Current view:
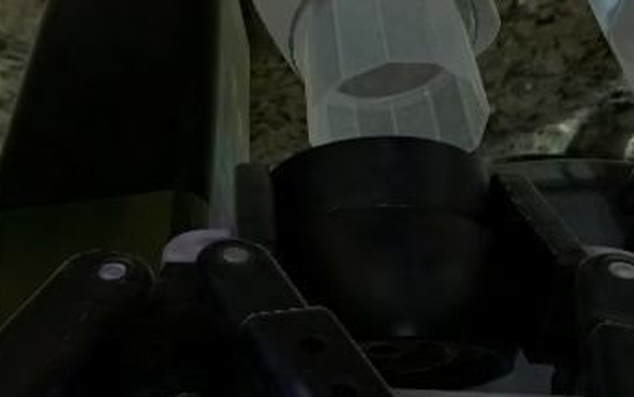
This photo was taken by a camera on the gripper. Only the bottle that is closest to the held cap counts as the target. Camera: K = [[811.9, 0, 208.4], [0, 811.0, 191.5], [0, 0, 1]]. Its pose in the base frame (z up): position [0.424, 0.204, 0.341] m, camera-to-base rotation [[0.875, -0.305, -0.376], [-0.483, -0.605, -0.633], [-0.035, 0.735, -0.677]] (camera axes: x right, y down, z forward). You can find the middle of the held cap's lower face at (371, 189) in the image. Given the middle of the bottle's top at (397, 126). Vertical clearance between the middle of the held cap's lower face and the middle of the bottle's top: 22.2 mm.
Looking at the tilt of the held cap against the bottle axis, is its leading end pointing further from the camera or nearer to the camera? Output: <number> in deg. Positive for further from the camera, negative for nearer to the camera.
-16
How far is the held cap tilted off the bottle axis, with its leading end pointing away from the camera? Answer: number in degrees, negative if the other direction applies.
-16
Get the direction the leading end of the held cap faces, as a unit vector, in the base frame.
[0.13, 0.26, -0.96]
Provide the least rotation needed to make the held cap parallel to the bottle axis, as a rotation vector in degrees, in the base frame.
[-15, 8, 0]
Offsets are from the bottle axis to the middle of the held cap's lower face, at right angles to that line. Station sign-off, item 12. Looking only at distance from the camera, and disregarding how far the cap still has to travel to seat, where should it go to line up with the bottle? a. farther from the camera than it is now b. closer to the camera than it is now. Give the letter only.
a
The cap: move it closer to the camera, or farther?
Farther
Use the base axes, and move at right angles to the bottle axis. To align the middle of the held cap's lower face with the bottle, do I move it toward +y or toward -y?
-y
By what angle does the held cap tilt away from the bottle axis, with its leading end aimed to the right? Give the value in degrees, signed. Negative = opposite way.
4
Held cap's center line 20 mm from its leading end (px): (378, 278)
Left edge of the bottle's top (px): (310, 141)
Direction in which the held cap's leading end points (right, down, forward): [0.02, -0.90, 0.44]
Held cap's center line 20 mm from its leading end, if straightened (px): (381, 264)
